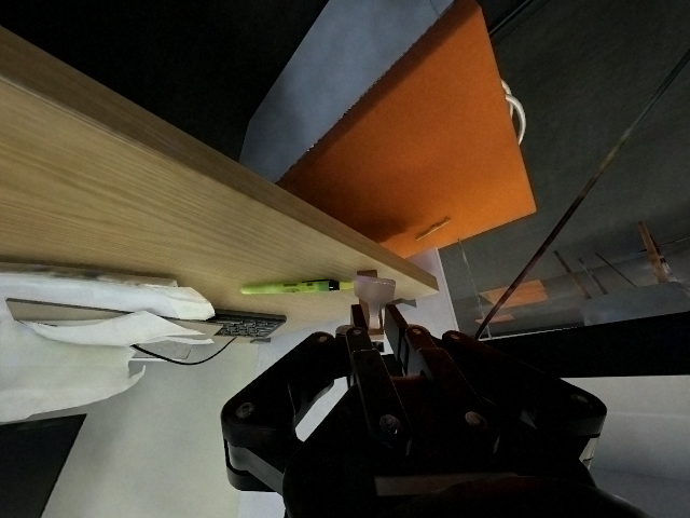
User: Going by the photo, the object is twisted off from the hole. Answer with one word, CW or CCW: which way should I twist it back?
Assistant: CCW

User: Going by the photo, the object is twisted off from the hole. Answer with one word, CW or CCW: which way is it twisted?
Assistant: CW

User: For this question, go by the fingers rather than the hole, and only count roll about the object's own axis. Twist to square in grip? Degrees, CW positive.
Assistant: -10.8°

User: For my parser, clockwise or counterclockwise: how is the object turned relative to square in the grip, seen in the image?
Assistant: clockwise
